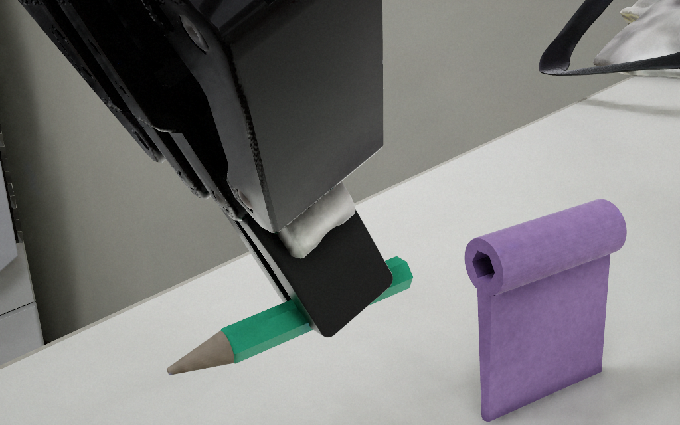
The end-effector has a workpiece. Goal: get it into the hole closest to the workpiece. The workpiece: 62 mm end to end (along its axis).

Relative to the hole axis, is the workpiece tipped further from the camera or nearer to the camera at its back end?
further

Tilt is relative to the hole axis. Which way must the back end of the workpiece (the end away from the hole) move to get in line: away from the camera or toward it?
Toward it

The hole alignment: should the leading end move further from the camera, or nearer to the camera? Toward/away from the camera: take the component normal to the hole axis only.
further

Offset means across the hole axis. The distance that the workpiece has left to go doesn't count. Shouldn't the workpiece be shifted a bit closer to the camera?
No

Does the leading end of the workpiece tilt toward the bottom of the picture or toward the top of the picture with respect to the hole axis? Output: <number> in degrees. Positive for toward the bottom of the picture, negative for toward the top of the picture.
-4

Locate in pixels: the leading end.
(404, 271)

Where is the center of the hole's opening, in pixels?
(483, 267)

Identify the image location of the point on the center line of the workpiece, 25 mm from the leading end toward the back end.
(316, 308)

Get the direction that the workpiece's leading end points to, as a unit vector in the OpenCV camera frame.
[0.85, -0.32, 0.41]

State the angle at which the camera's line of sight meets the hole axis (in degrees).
54

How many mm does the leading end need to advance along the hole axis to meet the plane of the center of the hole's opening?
27.2 mm

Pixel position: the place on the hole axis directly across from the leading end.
(399, 295)
